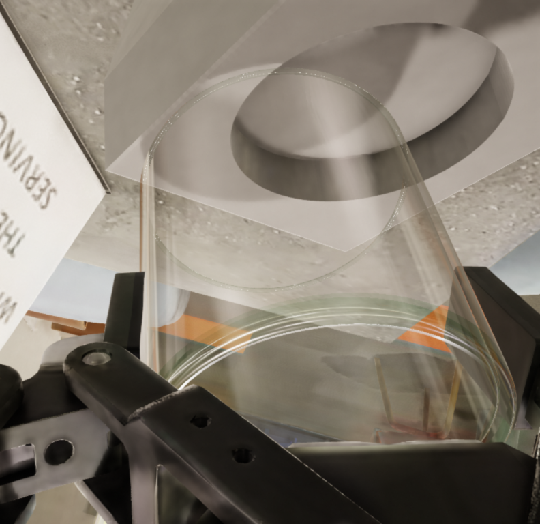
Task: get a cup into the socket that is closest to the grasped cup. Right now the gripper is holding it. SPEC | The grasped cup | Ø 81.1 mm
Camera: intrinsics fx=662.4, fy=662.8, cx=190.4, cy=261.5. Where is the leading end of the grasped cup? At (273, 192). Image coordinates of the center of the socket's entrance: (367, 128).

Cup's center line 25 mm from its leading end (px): (283, 243)
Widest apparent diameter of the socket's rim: 291 px
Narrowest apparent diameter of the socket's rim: 164 px

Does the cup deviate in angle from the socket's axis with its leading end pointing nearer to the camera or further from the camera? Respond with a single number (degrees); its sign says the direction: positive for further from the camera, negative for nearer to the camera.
+22

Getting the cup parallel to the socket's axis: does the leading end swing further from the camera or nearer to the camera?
Nearer
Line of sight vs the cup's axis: 36 degrees
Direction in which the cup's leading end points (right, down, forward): [-0.03, -0.65, 0.76]
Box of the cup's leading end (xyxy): [140, 65, 407, 289]
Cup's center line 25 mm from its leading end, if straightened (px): (283, 265)

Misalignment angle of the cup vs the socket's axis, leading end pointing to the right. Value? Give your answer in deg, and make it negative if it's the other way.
-4

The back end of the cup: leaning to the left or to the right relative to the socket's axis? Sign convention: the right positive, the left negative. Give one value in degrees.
+4
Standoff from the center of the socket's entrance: 17.2 mm
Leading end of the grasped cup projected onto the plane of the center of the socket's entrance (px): (266, 146)
